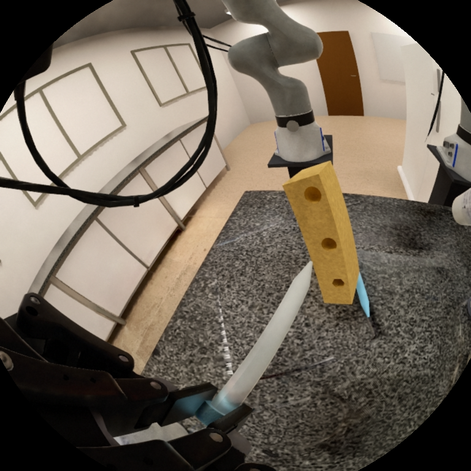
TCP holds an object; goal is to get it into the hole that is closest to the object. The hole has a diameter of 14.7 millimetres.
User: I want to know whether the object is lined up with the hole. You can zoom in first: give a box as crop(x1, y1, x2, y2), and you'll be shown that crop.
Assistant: crop(250, 210, 360, 320)
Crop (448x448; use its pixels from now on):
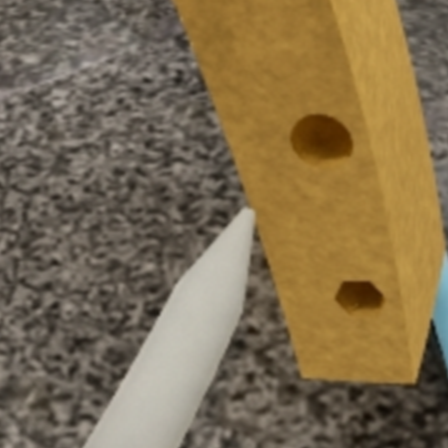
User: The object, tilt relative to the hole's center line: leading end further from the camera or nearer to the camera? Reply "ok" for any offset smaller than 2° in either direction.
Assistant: nearer
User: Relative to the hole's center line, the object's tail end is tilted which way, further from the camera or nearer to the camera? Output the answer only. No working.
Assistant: further
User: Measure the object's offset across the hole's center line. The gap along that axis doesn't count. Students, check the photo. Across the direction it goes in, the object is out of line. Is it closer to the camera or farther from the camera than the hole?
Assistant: Farther
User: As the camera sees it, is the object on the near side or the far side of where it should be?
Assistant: the far side
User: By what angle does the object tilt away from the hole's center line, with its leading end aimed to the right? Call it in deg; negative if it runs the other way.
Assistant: -2
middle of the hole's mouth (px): (321, 142)
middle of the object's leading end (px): (248, 212)
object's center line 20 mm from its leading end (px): (213, 289)
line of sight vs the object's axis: 50°
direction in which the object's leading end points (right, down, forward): [0.56, -0.61, 0.56]
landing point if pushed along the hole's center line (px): (287, 131)
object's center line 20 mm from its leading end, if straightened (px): (212, 281)
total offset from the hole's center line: 8 mm
